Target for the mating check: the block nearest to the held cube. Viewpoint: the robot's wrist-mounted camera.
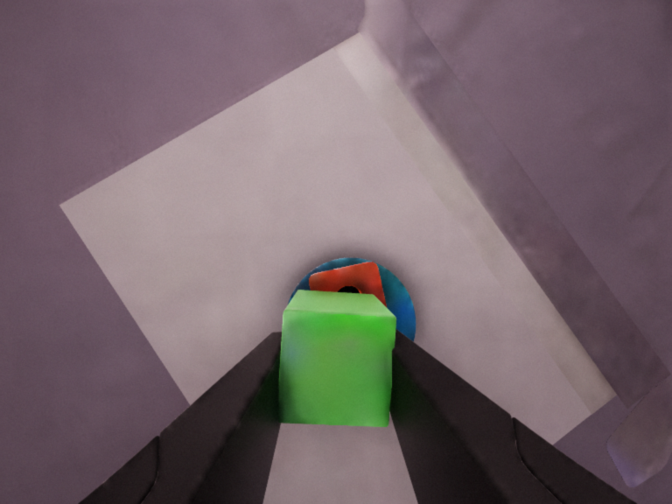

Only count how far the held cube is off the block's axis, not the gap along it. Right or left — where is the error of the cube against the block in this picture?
Left
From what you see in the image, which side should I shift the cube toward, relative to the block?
The right
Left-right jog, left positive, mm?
-8 mm
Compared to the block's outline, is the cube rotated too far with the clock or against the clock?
with
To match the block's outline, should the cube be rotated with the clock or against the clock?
against
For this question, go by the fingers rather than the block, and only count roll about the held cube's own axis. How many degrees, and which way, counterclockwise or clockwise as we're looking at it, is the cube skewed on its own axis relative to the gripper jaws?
5 degrees clockwise
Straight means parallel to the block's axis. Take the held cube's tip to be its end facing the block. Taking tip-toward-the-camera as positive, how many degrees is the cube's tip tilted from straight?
4 degrees
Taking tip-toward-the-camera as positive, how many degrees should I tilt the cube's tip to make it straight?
-4 degrees
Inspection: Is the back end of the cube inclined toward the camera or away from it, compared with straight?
The back end is inclined 4° away from the camera.
